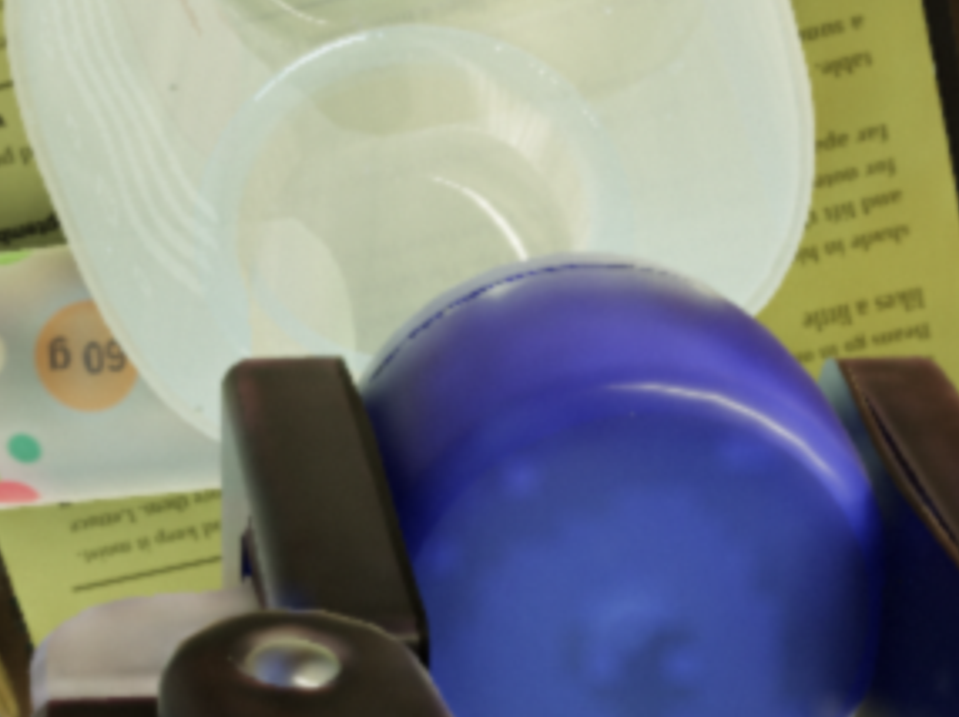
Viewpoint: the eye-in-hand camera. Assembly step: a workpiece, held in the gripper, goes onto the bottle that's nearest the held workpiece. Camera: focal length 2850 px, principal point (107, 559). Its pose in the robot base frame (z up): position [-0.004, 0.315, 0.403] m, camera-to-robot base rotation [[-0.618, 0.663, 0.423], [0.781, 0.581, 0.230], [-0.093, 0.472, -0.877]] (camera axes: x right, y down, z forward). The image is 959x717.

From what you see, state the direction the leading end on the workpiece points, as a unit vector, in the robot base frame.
[0.11, -0.07, -0.99]
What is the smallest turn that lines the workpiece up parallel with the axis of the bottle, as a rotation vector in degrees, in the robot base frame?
[4, 6, 0]
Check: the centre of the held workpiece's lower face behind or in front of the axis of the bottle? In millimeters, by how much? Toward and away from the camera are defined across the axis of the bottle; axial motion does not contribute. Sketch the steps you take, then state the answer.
Leading end at (562, 468), bottle at (412, 337)
Gap along the axis ≈ 28.1 mm
Pushed straight on, it lands at (543, 288)
Its miss has a component of 41.1 px toward the viewer
Scale that way ≈ 13.22 px/mm
Offset = 41.1 / 13.22 = 3.1 mm
Final answer: 3.1 mm in front
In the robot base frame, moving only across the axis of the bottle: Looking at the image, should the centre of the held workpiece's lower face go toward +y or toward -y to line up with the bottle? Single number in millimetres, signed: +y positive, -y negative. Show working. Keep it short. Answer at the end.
Move to the right ≈ -9.2 mm, along [-0.70, 0.71, 0.00]
Move away from the viewer ≈ 3.1 mm, along [0.71, 0.70, 0.00]
y: -9.2 × 0.71 + 3.1 × 0.7 = -4.4 mm
Final answer: -4.4
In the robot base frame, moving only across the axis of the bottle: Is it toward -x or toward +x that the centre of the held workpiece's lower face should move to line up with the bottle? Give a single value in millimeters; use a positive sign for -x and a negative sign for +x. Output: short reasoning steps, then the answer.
Move to the right ≈ -9.2 mm, along [-0.70, 0.71, 0.00]
Move away from the viewer ≈ 3.1 mm, along [0.71, 0.70, 0.00]
x: -9.2 × -0.7 + 3.1 × 0.71 = 8.6 mm
Final answer: -8.6
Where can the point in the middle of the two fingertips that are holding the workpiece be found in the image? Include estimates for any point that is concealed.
(565, 495)
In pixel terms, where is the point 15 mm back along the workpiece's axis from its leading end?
(609, 577)
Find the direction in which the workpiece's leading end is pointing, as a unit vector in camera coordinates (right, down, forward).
[-0.03, -0.43, 0.90]
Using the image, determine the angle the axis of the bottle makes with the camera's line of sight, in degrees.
24
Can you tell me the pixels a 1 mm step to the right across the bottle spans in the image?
14.3
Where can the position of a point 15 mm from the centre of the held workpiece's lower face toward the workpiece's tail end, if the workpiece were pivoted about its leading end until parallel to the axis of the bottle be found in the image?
(575, 587)
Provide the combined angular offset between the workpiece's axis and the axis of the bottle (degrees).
8
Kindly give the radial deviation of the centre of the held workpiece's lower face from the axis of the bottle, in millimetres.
9.7
